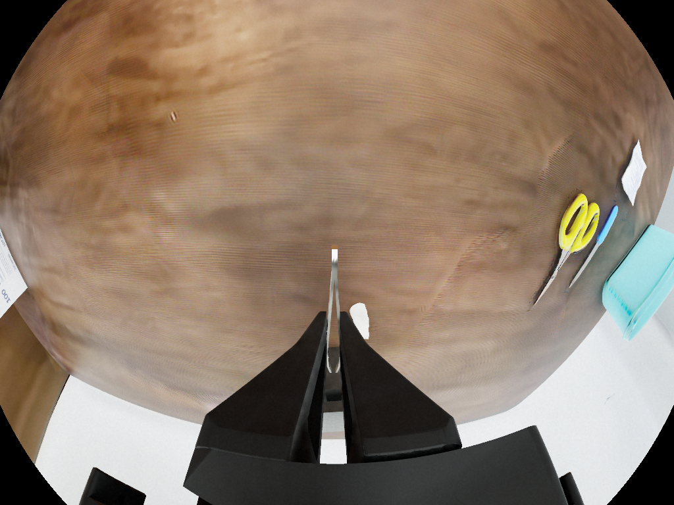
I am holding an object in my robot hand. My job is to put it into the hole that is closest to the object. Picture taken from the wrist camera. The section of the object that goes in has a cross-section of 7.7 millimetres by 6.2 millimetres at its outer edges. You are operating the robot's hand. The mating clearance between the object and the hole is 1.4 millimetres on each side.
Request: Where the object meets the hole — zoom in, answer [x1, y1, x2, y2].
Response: [270, 310, 370, 410]
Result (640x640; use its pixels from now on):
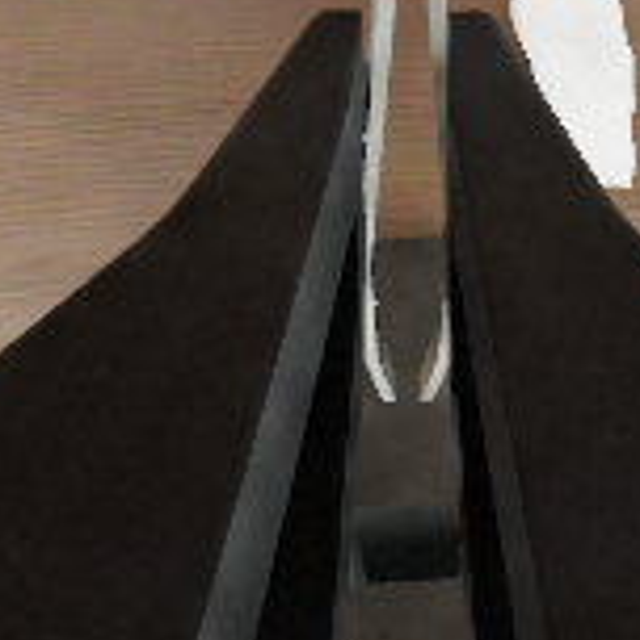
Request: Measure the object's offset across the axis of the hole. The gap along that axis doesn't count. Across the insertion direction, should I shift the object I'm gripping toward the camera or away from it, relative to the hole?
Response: I should shift it toward the camera.
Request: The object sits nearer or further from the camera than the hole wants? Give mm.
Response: Further, 1 mm.
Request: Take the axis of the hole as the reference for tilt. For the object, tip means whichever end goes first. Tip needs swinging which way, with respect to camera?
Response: Toward the camera.
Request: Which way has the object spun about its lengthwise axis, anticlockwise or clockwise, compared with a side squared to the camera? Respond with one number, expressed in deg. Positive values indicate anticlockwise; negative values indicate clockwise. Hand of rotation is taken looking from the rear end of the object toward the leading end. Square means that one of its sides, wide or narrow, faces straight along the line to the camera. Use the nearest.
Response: 1
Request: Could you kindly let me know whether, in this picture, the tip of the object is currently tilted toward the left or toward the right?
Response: The tip is tilted toward the left.
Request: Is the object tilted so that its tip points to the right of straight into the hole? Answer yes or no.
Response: no
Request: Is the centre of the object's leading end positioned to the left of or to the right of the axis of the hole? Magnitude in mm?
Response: 2 mm right
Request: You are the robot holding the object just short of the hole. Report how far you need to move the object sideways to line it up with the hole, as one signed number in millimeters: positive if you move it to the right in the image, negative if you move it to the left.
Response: -2 mm
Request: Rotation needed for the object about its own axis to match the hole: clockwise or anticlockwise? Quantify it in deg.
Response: 2 degrees anticlockwise
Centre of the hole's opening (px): (405, 542)
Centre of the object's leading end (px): (407, 388)
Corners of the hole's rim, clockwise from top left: (352, 508), (454, 501), (461, 577), (355, 584)
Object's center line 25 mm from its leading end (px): (407, 232)
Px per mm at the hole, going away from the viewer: 8.5
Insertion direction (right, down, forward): [0.04, 0.84, 0.55]
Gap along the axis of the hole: 30 mm
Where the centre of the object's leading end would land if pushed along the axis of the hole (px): (423, 528)
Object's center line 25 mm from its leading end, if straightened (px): (389, 226)
